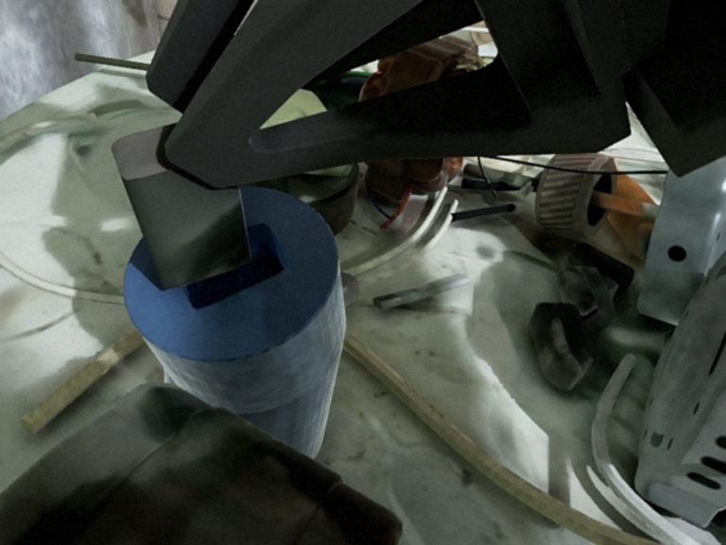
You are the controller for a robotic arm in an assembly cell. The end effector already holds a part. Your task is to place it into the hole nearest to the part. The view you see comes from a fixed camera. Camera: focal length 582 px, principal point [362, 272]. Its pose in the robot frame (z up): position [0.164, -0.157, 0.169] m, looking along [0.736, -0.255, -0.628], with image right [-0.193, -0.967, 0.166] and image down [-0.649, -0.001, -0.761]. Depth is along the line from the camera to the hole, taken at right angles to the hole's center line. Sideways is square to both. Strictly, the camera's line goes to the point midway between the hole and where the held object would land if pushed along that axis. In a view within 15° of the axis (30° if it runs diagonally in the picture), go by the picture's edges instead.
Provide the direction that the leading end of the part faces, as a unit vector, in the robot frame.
[0.17, -0.16, -0.97]
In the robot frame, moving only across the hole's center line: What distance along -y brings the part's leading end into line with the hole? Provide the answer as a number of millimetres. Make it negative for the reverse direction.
6.2
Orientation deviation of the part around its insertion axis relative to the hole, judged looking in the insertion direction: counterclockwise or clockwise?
clockwise
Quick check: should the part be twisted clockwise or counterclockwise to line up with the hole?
counterclockwise
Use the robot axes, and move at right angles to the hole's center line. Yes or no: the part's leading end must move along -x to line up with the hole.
yes
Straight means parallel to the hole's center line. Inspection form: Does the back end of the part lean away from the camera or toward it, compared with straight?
The back end leans 2° away from the camera.
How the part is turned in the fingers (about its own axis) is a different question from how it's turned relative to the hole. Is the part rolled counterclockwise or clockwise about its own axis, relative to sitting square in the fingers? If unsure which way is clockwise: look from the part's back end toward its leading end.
counterclockwise
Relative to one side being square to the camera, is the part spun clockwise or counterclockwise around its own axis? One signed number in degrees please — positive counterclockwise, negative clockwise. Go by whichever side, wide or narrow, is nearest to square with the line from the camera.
5
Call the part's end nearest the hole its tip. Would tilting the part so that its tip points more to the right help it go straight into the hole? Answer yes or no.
yes
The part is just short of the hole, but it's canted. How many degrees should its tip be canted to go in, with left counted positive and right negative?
-6°
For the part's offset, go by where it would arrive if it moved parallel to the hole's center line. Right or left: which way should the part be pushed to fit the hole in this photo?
It should be pushed to the right.
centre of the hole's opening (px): [231, 264]
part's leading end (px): [203, 261]
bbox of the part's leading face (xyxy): [151, 230, 254, 295]
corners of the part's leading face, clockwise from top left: [151, 256], [237, 230], [254, 265], [165, 295]
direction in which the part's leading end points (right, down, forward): [-0.04, 0.63, 0.78]
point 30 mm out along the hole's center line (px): [198, 178]
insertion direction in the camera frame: [0.04, 0.57, 0.82]
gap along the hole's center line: 1.9 mm
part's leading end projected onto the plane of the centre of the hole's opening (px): [205, 265]
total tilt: 6°
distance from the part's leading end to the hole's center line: 6.5 mm
